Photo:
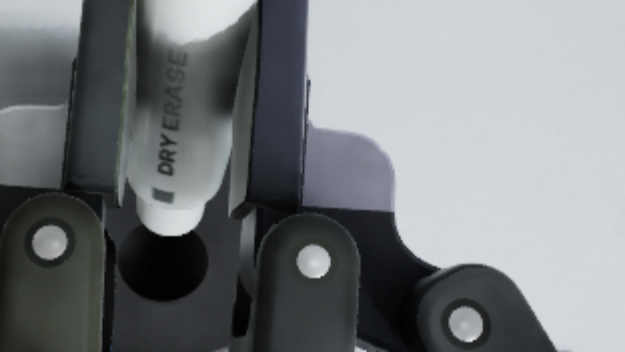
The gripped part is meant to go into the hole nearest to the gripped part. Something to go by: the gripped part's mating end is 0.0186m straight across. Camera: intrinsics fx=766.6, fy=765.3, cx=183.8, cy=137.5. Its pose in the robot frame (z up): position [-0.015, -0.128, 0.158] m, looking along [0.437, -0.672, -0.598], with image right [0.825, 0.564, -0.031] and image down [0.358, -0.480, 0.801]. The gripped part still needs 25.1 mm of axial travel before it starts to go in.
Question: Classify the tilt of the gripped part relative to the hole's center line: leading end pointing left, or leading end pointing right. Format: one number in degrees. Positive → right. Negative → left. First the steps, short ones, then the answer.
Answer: Leading end at [169, 209]
50 mm back along its center line: [191, 32]
If it were straight, that would be at [185, 31]
The difference has a component of 5.9 px right
At about 6.82 px/mm, that's 5.9 / 6.82 = 0.9 mm
Its rear end leans asin(0.9 / 50) = 1° that way, so its leading end points left
Answer: -1

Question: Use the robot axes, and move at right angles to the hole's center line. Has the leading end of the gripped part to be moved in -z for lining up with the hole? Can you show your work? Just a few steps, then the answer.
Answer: Move right ≈ -0.5 mm, along [0.86, 0.51, 0.03]
Move away from the camera ≈ 1.9 mm, along [0.03, 0.02, -1.00]
z: -0.5 × 0.03 + 1.9 × -1.0 = -1.9 mm
Answer: Yes

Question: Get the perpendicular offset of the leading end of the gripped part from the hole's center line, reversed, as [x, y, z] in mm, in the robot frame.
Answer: [-0.4, -0.2, -1.9]

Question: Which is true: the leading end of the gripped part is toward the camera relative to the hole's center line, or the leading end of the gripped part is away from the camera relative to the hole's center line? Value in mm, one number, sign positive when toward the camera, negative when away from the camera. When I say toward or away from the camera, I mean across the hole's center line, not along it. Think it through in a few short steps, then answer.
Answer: Leading end at [169, 209], hole at [163, 259]
Gap along the axis ≈ 25.1 mm
Pushed straight in, it lands at [164, 267]
Its miss has a component of 7.6 px toward the camera
Scale that way ≈ 3.98 px/mm
Offset = 7.6 / 3.98 = 1.9 mm
Answer: 1.9

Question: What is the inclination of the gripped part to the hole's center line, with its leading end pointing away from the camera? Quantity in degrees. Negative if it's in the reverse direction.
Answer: 0

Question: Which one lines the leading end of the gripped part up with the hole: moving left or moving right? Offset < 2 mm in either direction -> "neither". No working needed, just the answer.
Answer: neither

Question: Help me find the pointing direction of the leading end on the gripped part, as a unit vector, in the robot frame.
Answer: [0.50, -0.87, 0.00]
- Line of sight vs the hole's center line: 28°
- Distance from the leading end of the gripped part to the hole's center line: 2.0 mm
